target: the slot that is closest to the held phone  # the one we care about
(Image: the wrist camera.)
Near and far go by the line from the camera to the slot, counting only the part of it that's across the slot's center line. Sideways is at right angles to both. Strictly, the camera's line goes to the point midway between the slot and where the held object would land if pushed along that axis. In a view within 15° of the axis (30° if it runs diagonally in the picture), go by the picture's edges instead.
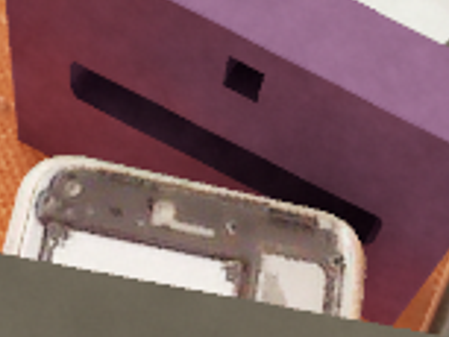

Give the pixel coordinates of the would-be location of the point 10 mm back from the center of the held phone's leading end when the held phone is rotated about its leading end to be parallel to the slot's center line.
(180, 226)
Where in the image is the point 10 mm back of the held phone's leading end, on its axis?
(194, 233)
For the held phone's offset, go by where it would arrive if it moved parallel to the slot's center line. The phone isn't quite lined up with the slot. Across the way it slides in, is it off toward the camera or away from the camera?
away
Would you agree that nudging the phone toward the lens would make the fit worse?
No
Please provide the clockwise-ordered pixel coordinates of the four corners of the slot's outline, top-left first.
(69, 59), (385, 221), (369, 248), (70, 95)
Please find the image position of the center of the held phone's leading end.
(201, 192)
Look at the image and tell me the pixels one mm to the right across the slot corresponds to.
4.8
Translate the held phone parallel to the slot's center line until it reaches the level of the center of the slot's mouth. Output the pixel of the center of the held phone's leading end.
(220, 162)
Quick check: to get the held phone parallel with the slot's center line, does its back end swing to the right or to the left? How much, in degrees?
18° left
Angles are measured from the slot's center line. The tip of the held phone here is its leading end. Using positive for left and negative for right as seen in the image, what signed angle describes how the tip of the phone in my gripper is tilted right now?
18°
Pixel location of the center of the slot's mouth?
(223, 156)
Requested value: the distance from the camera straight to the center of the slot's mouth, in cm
19.0 cm
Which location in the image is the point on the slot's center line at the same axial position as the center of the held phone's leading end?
(204, 187)
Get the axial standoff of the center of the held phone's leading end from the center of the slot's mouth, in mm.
9.2
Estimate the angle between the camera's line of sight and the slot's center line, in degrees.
52
